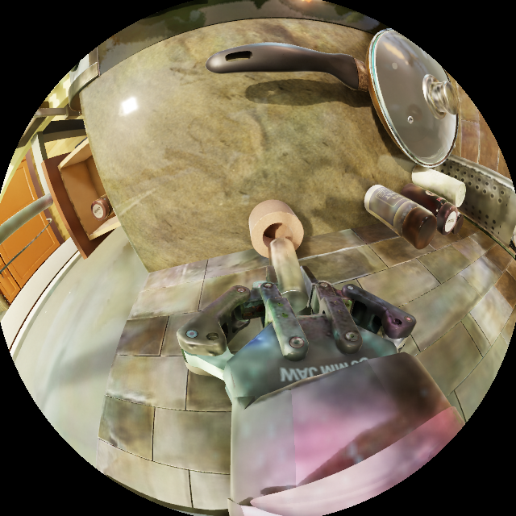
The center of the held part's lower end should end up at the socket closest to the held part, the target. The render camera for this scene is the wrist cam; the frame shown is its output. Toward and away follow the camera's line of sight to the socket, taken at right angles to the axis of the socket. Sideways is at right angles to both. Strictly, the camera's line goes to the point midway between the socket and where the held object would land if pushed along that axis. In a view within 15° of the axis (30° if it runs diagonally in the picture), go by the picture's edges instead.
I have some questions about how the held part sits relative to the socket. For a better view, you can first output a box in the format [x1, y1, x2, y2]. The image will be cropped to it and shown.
[220, 200, 350, 330]
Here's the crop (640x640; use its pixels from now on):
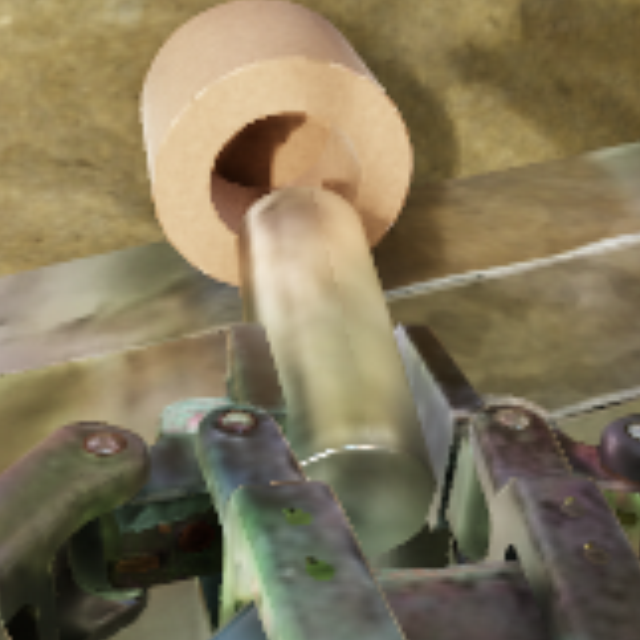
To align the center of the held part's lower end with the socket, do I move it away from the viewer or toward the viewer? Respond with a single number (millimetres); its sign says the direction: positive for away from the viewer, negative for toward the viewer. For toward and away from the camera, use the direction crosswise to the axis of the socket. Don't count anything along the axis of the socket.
-14.4
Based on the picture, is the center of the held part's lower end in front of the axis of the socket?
No
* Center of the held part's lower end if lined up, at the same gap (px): [287, 185]
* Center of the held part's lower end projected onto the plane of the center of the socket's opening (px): [298, 236]
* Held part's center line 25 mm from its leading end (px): [313, 307]
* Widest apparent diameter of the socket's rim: 154 px
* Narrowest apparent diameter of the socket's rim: 132 px
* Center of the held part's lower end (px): [299, 239]
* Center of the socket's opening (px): [286, 182]
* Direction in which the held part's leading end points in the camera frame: [-0.01, -0.59, 0.81]
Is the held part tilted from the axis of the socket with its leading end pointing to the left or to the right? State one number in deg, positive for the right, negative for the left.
+5
